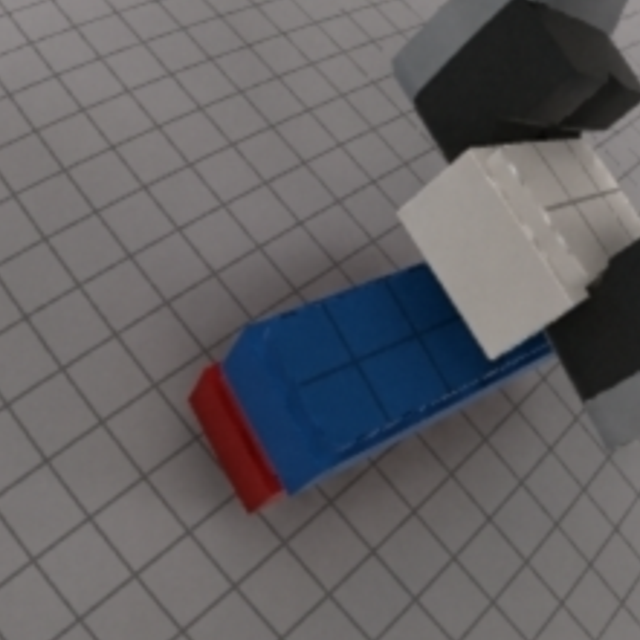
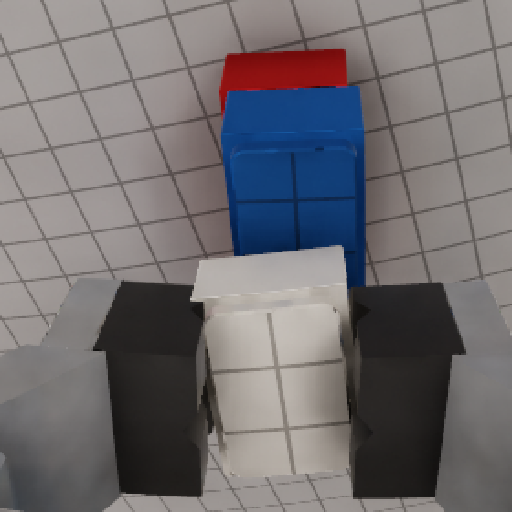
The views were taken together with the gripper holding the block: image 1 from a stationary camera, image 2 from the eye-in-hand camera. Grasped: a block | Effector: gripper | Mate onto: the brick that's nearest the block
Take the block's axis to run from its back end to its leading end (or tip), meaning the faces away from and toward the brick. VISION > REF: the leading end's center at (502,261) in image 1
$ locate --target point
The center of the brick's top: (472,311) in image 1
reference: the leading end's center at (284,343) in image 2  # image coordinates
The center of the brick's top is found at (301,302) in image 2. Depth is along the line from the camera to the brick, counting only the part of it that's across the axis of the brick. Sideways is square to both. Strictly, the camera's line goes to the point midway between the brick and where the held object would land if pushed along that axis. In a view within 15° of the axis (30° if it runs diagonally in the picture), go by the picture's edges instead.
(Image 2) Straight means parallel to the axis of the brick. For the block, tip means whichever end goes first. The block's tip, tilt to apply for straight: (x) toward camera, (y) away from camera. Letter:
x

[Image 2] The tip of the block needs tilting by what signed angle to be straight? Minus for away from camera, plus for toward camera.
+16°

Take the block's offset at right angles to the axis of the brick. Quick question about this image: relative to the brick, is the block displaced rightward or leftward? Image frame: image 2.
It's displaced leftward.

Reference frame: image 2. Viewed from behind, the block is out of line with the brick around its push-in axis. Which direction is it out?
Counterclockwise

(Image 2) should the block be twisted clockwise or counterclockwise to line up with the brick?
clockwise

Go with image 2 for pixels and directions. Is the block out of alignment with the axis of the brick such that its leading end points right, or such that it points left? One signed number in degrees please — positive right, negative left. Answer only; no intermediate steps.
0

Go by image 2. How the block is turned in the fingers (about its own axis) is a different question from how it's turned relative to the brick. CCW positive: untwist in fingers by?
-8°

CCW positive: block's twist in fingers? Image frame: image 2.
+8°

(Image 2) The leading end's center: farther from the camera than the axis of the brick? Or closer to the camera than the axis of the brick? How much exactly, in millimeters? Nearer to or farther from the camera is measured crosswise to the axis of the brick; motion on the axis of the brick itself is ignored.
0 mm

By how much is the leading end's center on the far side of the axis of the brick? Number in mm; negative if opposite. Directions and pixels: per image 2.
0

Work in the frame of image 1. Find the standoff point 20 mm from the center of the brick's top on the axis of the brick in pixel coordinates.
(584,210)

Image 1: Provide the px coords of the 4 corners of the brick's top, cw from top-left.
(260,322), (565,213), (623,304), (333,453)

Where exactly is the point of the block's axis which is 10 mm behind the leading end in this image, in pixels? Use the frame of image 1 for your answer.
(576,207)

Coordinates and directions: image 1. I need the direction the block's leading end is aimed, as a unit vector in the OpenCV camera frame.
[-0.62, 0.46, 0.64]

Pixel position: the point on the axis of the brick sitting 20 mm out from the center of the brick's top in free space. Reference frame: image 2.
(298,431)

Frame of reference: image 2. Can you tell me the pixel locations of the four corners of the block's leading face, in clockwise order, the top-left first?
(199,259), (342,244), (362,417), (230,429)

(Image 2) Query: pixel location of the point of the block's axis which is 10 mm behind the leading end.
(282,390)

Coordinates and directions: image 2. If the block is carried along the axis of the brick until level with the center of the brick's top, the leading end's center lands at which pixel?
(285,300)

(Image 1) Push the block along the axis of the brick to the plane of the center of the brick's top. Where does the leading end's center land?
(466,295)

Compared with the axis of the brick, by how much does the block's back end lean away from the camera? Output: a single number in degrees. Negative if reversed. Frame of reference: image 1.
16

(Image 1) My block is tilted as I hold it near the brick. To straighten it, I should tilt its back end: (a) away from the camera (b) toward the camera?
b

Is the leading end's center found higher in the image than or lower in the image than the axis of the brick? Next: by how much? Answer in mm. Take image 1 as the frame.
higher, 2 mm

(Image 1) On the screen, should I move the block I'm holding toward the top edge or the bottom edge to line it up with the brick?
bottom
